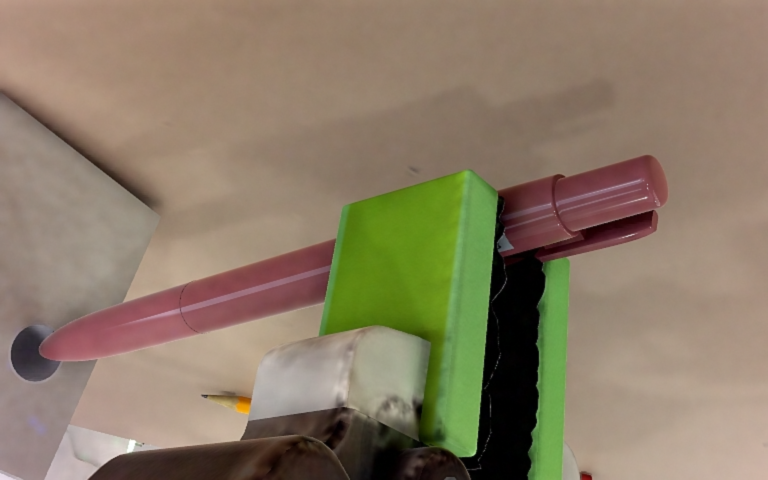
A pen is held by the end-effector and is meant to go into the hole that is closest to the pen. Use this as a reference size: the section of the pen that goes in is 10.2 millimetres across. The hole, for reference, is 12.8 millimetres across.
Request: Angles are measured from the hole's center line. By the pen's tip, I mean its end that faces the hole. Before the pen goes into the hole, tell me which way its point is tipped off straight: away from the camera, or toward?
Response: Away

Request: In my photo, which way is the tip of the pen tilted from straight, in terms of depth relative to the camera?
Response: Away from the camera

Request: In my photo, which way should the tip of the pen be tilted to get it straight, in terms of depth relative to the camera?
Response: Toward the camera

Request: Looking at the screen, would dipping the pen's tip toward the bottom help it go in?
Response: No

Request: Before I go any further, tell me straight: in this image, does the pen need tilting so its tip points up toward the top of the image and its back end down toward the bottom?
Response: Yes

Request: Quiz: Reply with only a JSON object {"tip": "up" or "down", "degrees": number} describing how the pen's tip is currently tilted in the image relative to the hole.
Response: {"tip": "down", "degrees": 8}

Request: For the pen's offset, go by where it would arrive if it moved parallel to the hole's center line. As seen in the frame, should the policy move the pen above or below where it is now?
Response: Below

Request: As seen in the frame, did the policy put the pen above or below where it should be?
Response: Above

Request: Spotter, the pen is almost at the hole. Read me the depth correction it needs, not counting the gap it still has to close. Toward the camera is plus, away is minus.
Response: +1.4 mm

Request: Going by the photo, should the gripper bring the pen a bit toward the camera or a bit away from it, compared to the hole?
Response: A bit toward the camera, 1.4 mm.

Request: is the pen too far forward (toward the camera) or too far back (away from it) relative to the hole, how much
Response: too far back, 1.4 mm
